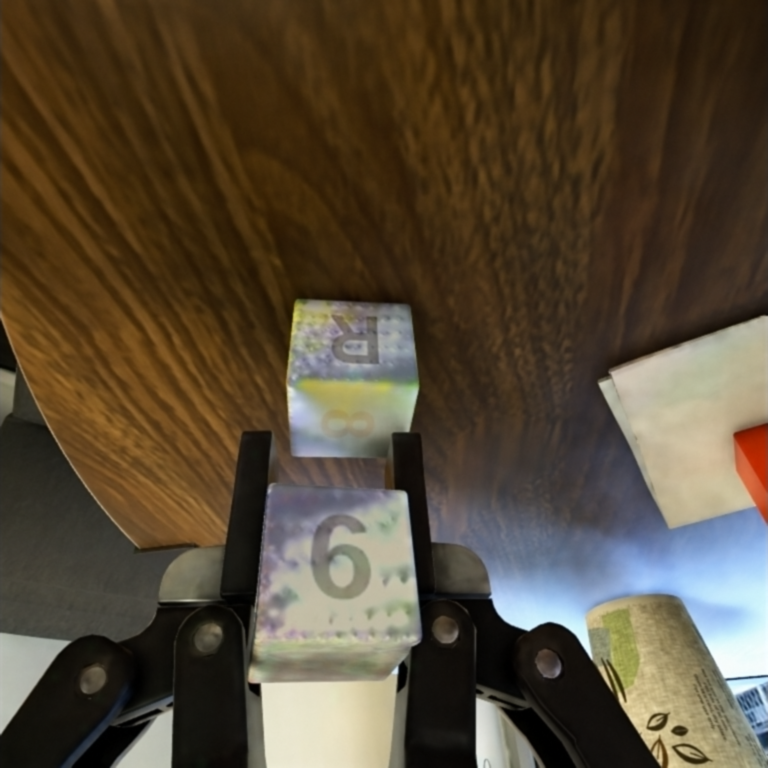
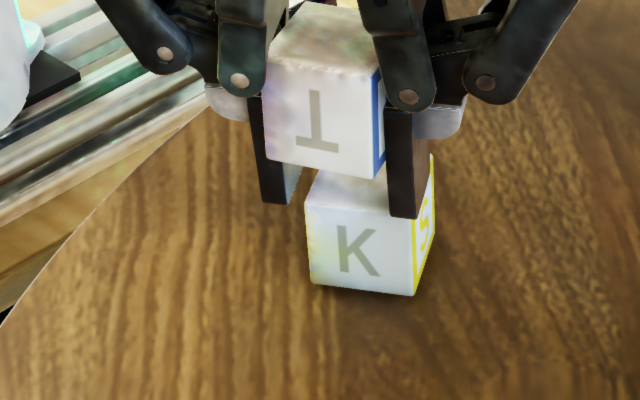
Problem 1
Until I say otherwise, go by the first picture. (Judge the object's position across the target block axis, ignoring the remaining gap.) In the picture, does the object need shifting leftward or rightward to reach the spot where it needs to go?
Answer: It needs shifting rightward.

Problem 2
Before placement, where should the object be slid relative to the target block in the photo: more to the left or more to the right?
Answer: It should be slid more to the right.

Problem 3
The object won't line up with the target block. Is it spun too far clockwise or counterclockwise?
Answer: It's spun 8° too far clockwise.

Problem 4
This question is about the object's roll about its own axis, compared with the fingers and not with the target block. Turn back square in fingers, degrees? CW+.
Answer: -9°

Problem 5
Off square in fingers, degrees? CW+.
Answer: +9°

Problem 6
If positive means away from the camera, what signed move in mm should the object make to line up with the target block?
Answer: -10 mm

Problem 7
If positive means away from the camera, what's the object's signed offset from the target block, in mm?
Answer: +10 mm
